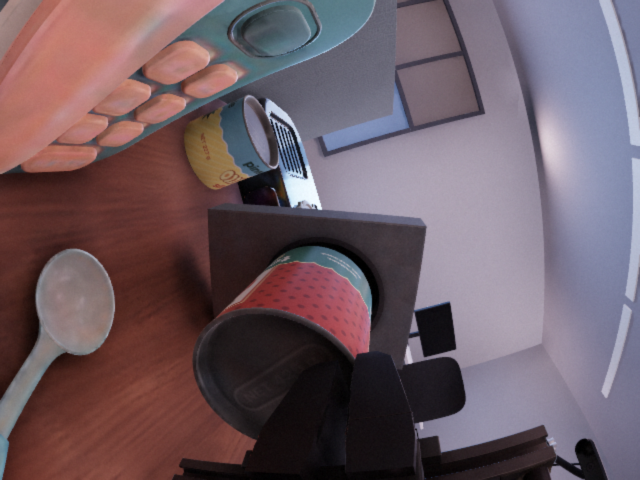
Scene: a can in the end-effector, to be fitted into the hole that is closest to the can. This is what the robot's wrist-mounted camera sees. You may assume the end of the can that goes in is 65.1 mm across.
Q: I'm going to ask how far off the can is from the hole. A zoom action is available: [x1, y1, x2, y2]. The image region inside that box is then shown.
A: [190, 190, 420, 420]
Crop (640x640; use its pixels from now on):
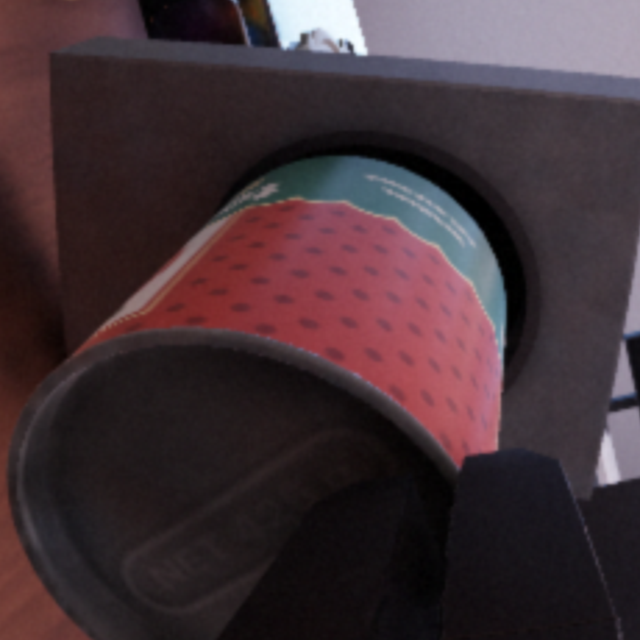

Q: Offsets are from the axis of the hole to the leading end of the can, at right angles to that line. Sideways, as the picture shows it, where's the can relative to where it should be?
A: Too far left

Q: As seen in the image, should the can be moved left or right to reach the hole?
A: Right

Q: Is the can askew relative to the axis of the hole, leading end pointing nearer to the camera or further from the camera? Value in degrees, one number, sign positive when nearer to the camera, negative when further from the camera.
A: -0.7

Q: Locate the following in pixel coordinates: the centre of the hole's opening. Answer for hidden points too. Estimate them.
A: (365, 300)

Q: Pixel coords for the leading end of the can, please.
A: (348, 306)

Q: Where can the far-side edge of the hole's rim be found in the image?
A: (315, 422)

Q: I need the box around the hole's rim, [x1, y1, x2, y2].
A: [211, 146, 525, 434]

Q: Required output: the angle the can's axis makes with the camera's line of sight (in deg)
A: 26.6°

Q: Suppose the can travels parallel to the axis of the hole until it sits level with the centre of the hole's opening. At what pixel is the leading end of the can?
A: (352, 296)
